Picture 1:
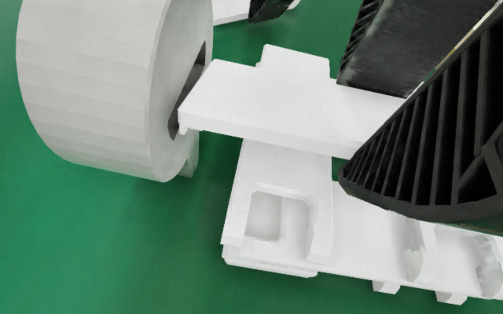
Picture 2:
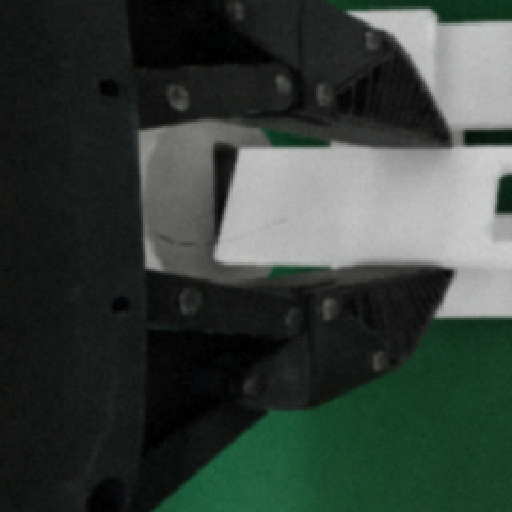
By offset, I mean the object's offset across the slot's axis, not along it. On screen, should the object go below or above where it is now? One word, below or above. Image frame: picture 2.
above
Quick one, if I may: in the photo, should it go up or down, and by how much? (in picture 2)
Up, 1 mm
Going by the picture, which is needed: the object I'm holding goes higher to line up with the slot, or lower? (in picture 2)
higher
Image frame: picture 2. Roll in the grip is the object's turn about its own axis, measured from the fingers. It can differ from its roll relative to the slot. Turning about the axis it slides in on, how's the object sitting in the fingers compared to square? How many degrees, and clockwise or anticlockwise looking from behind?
20 degrees clockwise
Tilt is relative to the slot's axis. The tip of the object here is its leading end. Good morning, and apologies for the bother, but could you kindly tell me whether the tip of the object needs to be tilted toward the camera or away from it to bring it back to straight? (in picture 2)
Toward
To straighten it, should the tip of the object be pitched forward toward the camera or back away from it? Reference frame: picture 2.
The tip should be pitched forward toward the camera.
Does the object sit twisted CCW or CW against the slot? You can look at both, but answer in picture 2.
It sits twisted 18° CW.
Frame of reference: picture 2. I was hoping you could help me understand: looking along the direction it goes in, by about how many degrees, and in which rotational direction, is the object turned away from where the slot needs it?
18° clockwise
